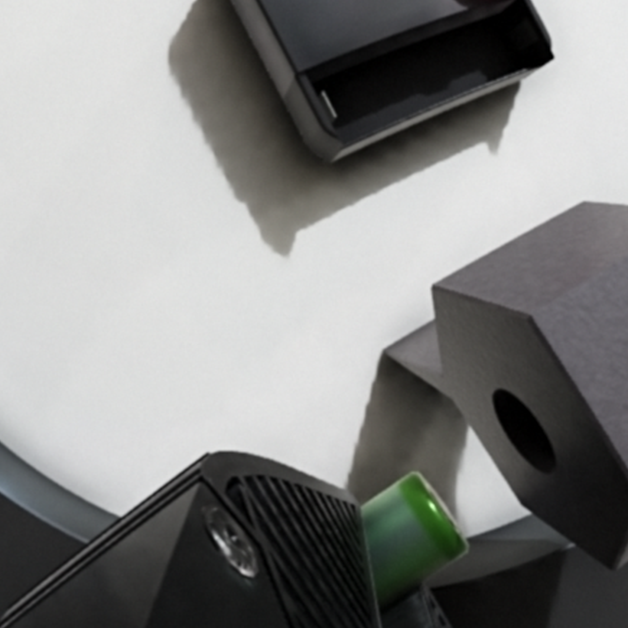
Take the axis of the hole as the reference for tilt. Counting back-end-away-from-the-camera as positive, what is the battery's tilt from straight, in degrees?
14 degrees

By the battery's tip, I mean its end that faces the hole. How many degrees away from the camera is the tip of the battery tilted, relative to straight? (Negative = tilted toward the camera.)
-14°

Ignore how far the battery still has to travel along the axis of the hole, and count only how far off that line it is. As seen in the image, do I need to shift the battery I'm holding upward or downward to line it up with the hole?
upward

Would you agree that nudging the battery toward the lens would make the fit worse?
No

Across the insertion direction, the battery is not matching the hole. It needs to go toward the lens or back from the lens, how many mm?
Toward the lens, 3.0 mm.

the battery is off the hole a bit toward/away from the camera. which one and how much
away, 3.0 mm
